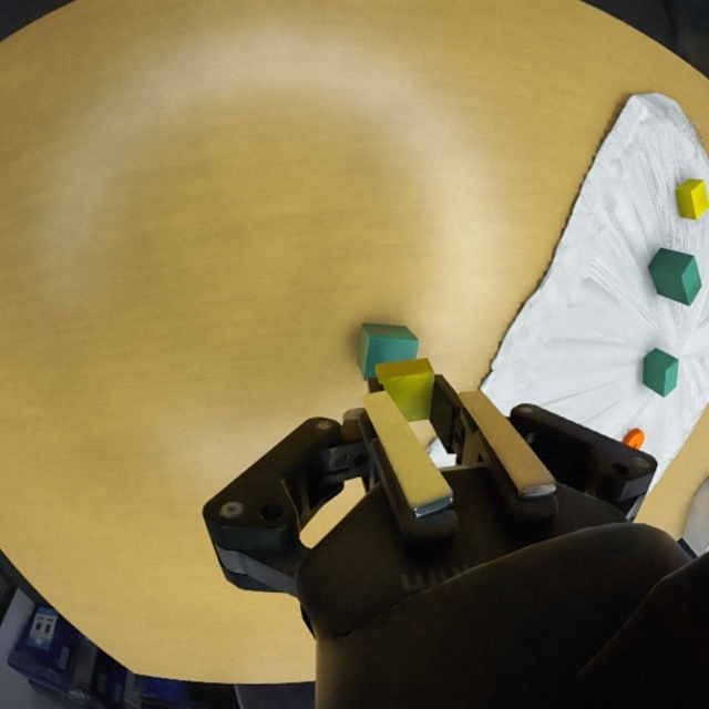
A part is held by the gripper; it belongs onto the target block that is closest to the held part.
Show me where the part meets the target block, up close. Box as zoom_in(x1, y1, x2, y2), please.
zoom_in(310, 290, 450, 430)
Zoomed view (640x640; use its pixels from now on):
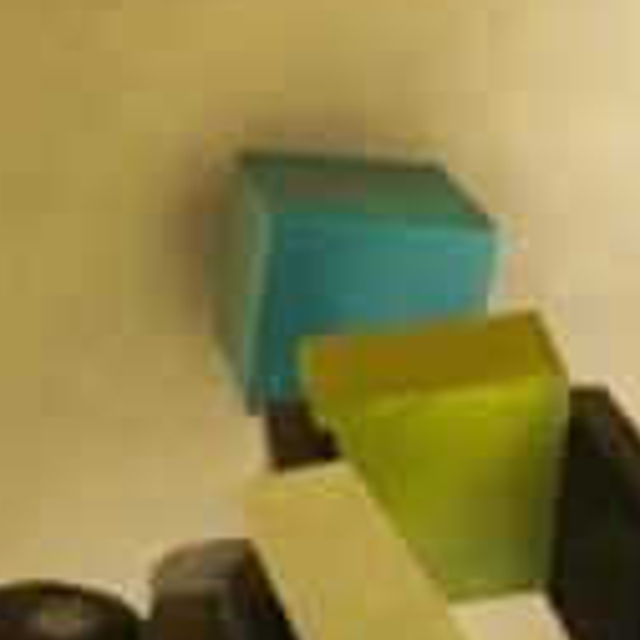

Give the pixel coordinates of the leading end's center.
(427, 429)

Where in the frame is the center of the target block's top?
(374, 324)

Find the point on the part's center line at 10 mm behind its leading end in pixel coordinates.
(442, 478)

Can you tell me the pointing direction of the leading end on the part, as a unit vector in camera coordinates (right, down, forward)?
[-0.04, -0.43, 0.90]

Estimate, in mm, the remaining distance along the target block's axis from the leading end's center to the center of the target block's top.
30.8 mm

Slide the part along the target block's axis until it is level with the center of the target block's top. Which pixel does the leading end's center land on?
(358, 318)

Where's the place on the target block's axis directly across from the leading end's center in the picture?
(444, 435)

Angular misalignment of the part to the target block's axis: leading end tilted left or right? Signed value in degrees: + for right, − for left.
+7

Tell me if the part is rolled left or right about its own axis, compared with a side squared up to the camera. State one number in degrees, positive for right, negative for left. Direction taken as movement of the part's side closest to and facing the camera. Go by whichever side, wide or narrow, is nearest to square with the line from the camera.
+11

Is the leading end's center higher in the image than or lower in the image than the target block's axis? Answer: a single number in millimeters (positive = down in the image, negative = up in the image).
-0.9

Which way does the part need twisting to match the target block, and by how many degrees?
Clockwise, 14°

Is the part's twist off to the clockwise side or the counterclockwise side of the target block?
counterclockwise

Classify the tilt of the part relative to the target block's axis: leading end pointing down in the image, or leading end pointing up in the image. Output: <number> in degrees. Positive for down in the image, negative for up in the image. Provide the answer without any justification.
-3
